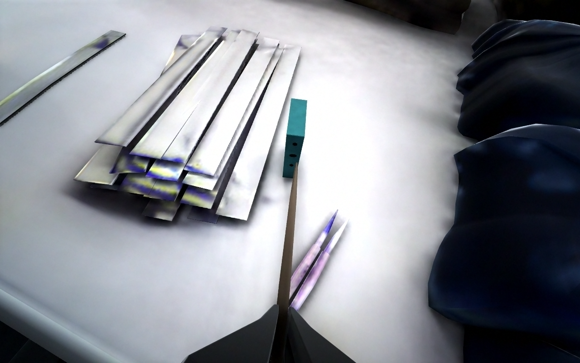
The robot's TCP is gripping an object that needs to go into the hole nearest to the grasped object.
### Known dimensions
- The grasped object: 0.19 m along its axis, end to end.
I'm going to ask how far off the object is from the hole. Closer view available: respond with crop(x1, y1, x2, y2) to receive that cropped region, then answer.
crop(240, 120, 340, 220)
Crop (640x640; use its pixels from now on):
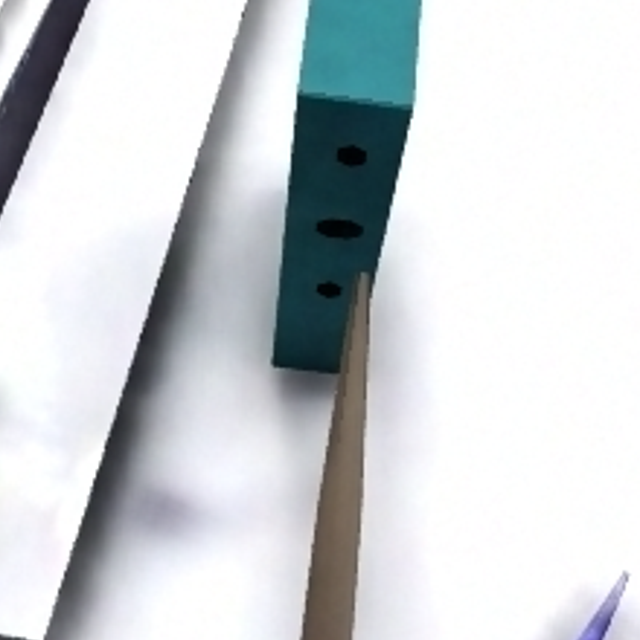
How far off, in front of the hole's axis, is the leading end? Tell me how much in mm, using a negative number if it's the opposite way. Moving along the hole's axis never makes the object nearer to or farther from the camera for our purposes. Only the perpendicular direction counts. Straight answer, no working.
4
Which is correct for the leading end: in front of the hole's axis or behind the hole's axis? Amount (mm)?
4 mm in front
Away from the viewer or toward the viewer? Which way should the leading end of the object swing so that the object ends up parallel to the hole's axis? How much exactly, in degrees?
0°
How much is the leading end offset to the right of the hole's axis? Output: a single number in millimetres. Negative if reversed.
4
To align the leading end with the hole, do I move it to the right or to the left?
left
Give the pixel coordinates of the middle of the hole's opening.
[339, 229]
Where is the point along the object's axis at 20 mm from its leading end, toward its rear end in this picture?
[350, 403]
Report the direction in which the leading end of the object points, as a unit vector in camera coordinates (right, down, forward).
[0.10, -0.88, 0.47]
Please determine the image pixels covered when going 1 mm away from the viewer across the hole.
4.1
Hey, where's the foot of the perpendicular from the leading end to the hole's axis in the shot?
[333, 289]
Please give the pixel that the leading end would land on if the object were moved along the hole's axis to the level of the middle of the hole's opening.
[367, 216]
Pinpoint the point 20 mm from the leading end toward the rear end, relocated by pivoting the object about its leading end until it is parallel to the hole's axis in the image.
[351, 403]
